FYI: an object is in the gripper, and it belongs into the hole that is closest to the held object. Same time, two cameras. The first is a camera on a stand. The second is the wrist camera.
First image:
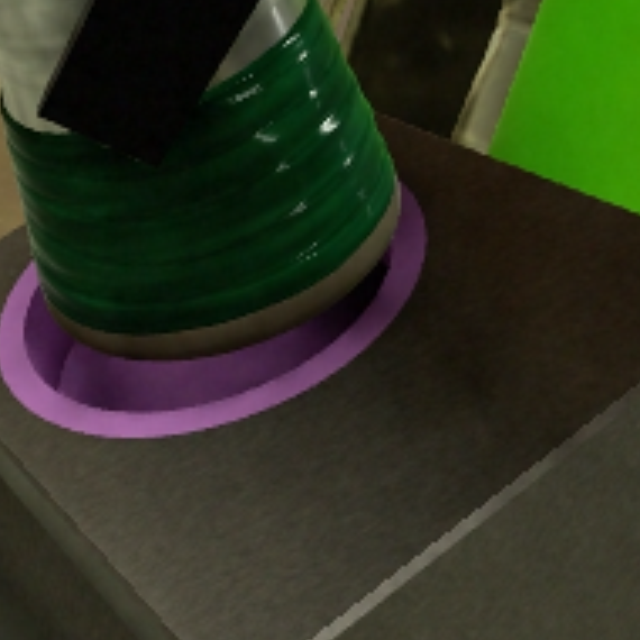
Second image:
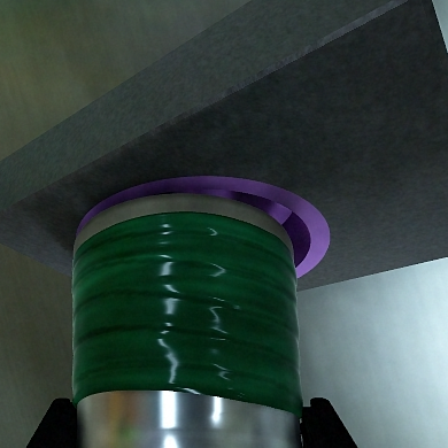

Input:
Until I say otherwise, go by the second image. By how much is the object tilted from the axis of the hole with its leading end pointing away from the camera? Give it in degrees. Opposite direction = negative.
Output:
+1

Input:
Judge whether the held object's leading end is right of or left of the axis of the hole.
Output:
Left

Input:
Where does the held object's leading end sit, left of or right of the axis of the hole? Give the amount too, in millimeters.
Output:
Left, 5.0 mm

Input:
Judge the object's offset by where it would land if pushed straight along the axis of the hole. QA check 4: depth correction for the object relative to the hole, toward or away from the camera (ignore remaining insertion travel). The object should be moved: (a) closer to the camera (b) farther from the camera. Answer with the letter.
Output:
b

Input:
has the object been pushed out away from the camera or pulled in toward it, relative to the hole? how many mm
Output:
pulled in toward the camera, 3.6 mm

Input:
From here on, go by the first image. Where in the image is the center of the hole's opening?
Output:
(200, 275)

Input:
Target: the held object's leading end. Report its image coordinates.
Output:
(217, 237)

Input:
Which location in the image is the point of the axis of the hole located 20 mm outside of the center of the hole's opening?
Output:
(160, 168)

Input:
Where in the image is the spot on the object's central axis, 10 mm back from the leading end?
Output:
(199, 184)

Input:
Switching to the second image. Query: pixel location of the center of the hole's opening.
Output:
(199, 252)

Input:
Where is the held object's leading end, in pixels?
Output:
(181, 255)

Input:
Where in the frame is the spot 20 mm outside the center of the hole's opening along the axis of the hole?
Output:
(203, 330)

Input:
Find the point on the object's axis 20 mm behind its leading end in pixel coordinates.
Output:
(183, 338)

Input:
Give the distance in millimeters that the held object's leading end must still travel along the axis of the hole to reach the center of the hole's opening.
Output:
2.7 mm

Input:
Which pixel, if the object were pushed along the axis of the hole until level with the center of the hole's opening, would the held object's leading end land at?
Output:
(181, 246)

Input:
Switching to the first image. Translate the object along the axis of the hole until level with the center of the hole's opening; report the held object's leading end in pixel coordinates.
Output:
(221, 251)

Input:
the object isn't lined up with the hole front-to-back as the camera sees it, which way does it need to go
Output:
forward, toward the camera

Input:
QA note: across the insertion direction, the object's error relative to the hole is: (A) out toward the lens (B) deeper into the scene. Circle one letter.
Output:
B
